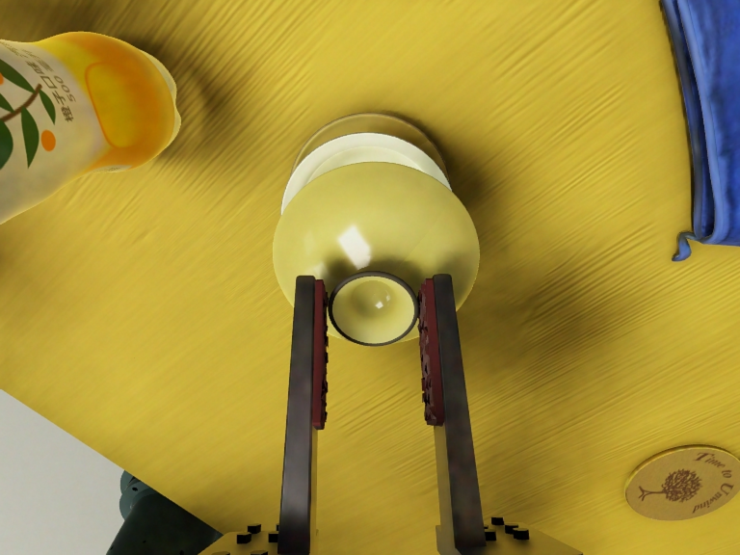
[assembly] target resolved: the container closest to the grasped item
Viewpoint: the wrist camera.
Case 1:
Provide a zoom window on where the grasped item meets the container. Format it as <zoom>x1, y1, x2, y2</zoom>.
<zoom>180, 20, 590, 430</zoom>
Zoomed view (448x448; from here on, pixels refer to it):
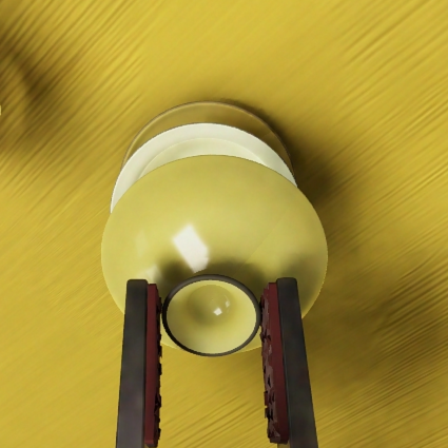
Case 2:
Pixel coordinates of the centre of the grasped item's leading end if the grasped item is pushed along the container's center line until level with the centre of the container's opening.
(217, 203)
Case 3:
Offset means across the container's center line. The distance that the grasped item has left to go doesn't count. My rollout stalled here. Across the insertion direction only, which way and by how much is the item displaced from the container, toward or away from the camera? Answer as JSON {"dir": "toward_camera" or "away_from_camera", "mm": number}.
{"dir": "toward_camera", "mm": 9.7}
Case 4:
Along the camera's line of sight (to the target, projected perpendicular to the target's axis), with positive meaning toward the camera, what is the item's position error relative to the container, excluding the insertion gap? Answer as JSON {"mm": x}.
{"mm": 9.7}
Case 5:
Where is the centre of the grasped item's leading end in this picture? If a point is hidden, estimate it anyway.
(213, 265)
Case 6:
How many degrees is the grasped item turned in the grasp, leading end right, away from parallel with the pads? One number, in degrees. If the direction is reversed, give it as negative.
4
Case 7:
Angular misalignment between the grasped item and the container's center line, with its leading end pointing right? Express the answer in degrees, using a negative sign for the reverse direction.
-1
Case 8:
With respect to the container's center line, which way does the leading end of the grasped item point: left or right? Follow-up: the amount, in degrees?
1° left
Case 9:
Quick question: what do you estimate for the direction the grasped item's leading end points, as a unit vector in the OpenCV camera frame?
[0.03, -0.51, 0.86]
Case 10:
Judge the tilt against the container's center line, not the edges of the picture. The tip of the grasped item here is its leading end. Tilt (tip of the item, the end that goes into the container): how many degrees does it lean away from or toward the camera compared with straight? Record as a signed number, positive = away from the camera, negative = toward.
-3°
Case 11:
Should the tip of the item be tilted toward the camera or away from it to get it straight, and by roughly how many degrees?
Away from the camera, 3°
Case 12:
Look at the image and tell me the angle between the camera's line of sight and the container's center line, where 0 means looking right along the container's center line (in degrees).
20
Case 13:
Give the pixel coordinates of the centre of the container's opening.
(205, 222)
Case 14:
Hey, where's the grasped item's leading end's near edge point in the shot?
(225, 154)
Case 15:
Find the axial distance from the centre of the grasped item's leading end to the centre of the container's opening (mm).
65.5
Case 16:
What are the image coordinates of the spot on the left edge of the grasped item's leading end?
(101, 254)
